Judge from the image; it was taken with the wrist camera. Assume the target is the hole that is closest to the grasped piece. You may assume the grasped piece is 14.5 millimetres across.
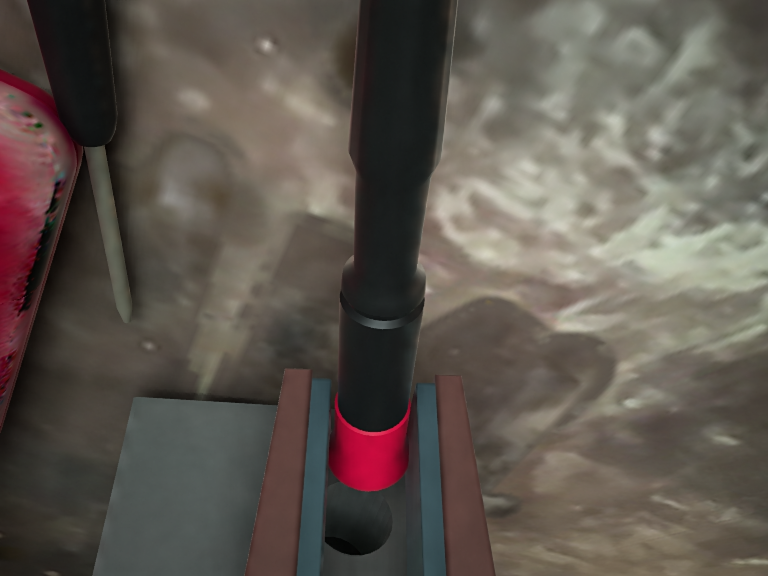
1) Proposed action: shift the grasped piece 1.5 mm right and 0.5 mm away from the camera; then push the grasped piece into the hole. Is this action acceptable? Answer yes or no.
No. Tilt the grasped piece's rear end 8 deg right and 8 deg away from the camera, pivoting on its leading end. Then make that move, and slide it straight in.
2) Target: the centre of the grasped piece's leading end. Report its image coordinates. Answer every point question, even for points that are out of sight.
(368, 455)
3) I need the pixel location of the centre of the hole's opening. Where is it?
(353, 516)
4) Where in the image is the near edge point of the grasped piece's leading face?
(354, 492)
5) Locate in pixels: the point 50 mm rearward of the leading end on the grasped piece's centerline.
(388, 230)
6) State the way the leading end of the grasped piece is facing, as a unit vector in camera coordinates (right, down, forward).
[-0.06, 0.71, 0.70]
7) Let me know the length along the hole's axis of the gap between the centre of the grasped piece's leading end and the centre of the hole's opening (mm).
19.5 mm
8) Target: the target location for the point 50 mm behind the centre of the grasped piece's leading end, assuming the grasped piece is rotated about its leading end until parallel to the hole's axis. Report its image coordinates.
(459, 216)
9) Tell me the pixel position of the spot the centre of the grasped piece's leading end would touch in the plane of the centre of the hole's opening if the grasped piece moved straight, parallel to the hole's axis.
(345, 515)
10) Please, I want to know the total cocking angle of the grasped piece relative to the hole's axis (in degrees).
12 deg
